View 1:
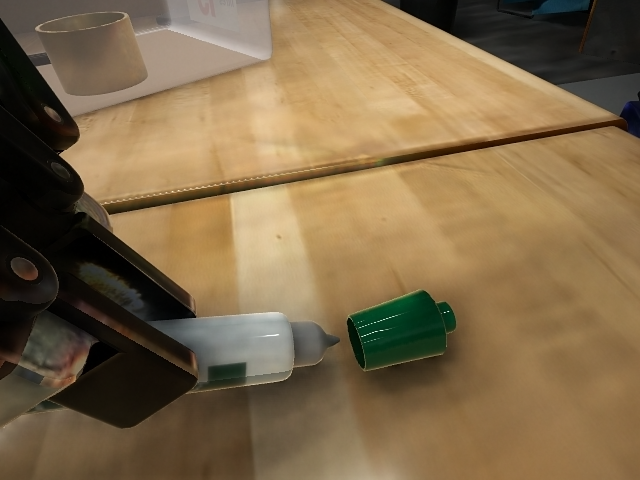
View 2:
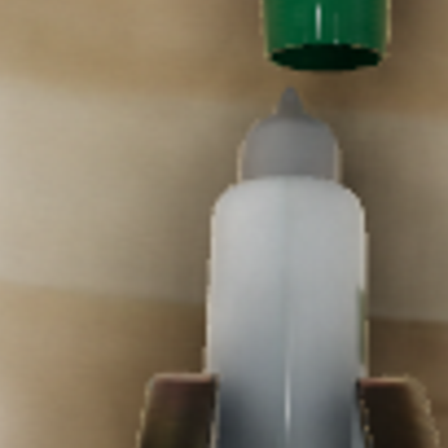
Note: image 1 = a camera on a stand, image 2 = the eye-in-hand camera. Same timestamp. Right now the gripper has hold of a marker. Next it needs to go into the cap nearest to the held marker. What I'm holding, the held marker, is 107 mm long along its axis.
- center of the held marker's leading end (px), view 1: (339, 339)
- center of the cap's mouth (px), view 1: (355, 342)
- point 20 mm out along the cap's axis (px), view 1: (282, 364)
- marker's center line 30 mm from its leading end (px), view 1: (228, 350)
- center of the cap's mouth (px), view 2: (325, 58)
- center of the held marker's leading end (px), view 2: (290, 88)
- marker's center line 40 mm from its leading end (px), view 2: (284, 408)
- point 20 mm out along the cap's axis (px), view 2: (323, 221)
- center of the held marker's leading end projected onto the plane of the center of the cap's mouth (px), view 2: (290, 62)
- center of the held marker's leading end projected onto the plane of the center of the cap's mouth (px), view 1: (350, 336)
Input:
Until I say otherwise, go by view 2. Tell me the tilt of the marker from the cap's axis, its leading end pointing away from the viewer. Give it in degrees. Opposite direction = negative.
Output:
15.4
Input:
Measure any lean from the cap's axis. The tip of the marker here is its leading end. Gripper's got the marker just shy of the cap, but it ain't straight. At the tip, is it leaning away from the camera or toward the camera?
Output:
Away
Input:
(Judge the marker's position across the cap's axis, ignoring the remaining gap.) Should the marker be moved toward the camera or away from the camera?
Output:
toward the camera
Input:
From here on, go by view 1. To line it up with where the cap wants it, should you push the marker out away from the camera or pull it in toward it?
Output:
Pull in
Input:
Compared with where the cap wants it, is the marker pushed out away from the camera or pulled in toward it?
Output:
Pushed out
